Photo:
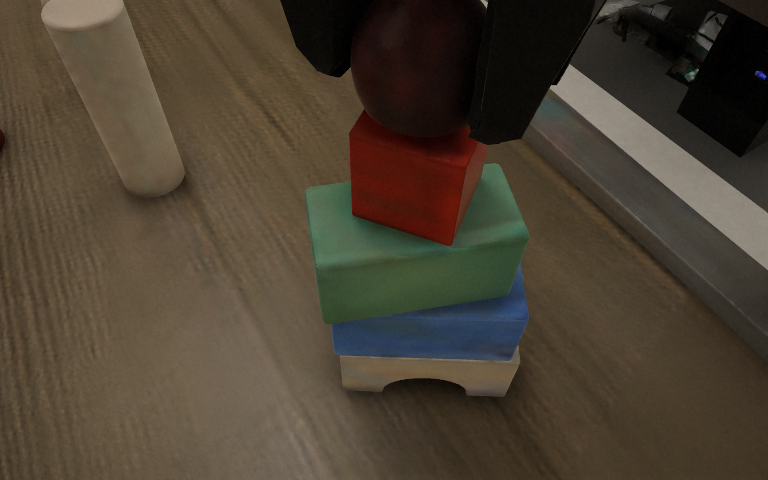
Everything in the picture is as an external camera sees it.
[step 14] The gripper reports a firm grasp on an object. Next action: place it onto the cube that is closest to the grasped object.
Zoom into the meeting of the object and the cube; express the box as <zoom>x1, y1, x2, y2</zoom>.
<zoom>210, 0, 540, 330</zoom>
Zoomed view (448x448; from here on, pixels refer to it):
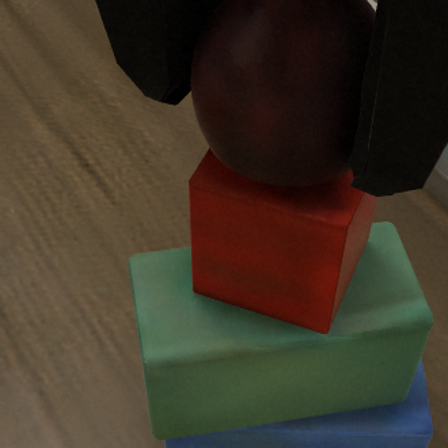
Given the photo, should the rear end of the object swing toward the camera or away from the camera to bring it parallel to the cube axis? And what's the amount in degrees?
0.2 deg away
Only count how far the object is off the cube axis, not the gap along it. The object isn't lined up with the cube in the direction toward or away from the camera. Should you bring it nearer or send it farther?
Farther
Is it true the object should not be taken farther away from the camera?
No
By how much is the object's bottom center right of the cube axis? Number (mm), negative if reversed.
-1
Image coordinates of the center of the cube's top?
x=293, y=153
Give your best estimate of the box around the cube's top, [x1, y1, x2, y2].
[185, 90, 393, 228]
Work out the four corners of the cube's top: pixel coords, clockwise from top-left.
x=243, y=90, x=393, y=125, x=354, y=228, x=185, y=184
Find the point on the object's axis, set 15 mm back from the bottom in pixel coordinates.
x=295, y=50
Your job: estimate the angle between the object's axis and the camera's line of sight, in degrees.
52.7
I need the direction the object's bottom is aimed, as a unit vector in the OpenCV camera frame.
[-0.03, 0.62, 0.79]
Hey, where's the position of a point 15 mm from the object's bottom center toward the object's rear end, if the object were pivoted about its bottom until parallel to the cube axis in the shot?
x=294, y=50
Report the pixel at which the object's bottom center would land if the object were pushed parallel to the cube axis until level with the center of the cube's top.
x=285, y=156
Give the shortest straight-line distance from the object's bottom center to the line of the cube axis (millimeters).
2
